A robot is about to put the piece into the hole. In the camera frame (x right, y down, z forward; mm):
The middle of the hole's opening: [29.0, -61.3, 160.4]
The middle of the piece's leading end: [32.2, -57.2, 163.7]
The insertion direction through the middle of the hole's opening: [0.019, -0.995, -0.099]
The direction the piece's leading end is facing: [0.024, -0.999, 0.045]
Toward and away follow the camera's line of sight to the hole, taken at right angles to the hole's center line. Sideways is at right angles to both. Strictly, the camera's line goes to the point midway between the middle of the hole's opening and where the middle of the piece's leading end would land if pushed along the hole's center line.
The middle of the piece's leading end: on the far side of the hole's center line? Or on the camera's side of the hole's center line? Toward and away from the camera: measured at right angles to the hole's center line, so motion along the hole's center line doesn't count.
Far side
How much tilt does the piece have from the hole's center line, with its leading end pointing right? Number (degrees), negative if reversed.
-1
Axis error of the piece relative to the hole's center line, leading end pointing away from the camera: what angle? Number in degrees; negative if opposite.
8
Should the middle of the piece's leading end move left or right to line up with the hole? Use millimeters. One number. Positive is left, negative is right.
2.7
